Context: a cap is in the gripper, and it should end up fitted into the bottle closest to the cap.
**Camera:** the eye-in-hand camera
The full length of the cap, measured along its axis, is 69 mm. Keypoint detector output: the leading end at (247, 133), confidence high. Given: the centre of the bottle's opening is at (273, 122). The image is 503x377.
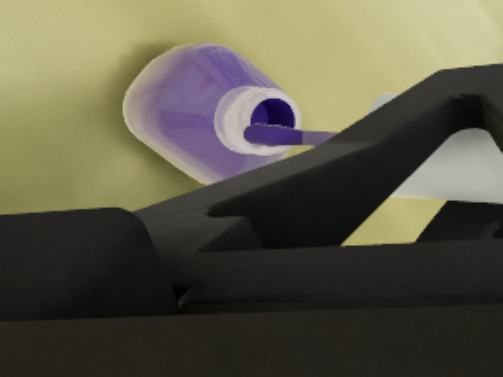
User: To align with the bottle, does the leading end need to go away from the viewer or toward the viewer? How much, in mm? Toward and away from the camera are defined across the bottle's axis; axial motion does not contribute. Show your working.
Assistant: Leading end at (247, 133), bottle at (273, 122)
Gap along the axis ≈ 2.0 mm
Pushed straight in, it lands at (243, 133)
Its miss has a component of 27.9 px toward the viewer
Scale that way ≈ 4.97 px/mm
Offset = 27.9 / 4.97 = 5.6 mm
Final answer: Away, 5.6 mm
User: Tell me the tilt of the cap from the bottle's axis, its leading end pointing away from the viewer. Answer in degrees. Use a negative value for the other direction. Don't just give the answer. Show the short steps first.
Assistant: If it were straight, the cap would be seen about 23° from end-on
It's seen about 54° from end-on
Its rear end leans 54 - 23 = 31° away from the viewer, so its leading end points toward the viewer
Final answer: -31
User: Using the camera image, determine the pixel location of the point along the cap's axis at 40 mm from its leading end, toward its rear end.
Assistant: (451, 148)
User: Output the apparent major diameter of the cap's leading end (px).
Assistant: 22 px
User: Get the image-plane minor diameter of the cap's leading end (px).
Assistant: 13 px
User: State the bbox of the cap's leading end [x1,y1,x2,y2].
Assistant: [241, 122, 254, 144]
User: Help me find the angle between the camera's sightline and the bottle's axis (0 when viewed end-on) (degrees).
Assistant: 25°
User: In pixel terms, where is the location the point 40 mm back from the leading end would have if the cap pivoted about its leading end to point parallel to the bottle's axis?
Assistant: (359, 150)
